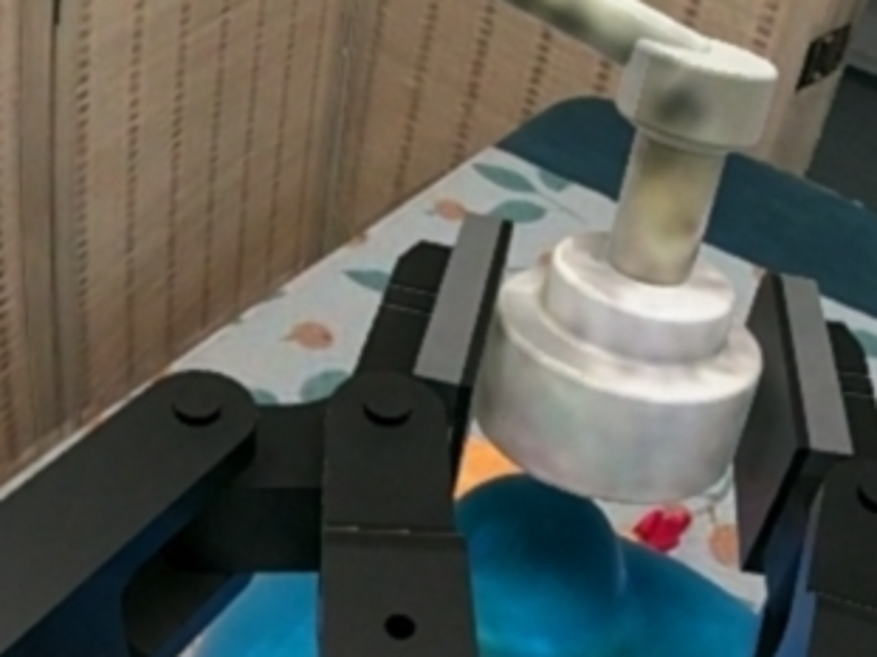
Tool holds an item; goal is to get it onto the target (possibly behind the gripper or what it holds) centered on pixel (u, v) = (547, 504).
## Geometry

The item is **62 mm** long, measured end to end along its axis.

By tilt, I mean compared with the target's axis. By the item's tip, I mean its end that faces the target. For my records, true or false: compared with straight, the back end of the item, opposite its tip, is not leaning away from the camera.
False
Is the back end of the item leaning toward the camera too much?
No
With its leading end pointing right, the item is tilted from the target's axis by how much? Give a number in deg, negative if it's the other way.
3
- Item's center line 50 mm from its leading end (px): [700, 74]
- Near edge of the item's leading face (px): [577, 498]
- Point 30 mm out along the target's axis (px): [600, 346]
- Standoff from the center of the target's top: 17.0 mm
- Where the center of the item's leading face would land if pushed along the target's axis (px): [571, 510]
